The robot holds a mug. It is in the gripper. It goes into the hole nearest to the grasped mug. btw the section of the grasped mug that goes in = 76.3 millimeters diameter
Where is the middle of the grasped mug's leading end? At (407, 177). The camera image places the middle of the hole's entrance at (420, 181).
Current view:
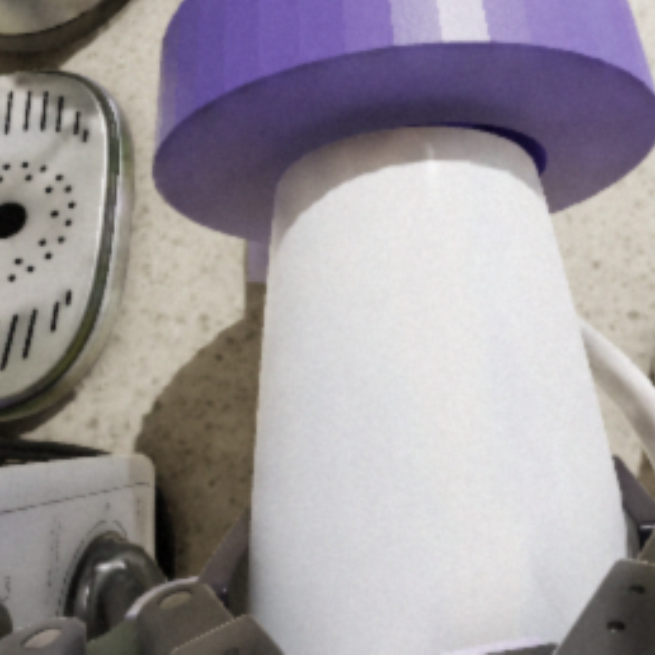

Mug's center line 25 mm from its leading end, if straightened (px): (417, 264)
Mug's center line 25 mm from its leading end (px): (416, 264)
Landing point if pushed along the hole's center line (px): (406, 163)
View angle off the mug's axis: 68.3°

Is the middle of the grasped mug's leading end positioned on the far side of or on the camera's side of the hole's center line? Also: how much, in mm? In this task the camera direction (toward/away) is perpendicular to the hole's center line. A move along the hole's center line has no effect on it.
16 mm to the camera's side

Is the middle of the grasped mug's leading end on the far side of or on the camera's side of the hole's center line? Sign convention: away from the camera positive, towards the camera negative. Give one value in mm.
-16
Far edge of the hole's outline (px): (423, 220)

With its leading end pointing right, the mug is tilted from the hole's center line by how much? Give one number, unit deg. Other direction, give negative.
+1.0

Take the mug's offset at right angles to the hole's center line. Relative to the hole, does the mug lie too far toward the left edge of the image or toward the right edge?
It lies too far toward the left edge.

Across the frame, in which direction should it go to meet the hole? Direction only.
right
